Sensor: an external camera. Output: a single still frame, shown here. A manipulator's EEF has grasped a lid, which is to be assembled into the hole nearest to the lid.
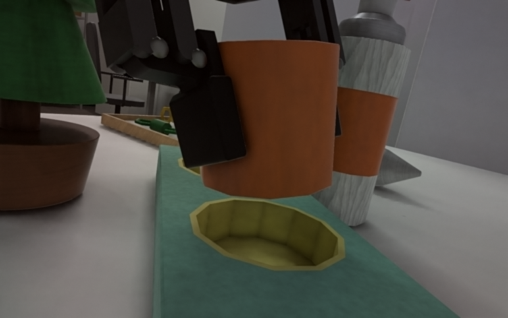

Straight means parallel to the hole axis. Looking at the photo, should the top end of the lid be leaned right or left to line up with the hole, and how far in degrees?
Right, 10°

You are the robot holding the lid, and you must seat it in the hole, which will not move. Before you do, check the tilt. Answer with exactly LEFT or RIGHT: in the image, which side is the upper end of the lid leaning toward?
LEFT

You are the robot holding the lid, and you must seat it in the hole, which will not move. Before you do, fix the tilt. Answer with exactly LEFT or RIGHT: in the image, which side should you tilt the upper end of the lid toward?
RIGHT

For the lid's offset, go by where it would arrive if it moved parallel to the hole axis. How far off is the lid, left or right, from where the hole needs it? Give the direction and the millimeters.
3.7 mm left

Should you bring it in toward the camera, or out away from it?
In toward the camera

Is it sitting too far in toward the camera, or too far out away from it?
Too far out away from it

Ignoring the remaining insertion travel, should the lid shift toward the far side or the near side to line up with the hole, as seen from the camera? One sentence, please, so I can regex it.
It should shift toward the near side.

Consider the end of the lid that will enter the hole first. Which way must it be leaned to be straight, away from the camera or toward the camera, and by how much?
Toward the camera, 2°

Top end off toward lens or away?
toward
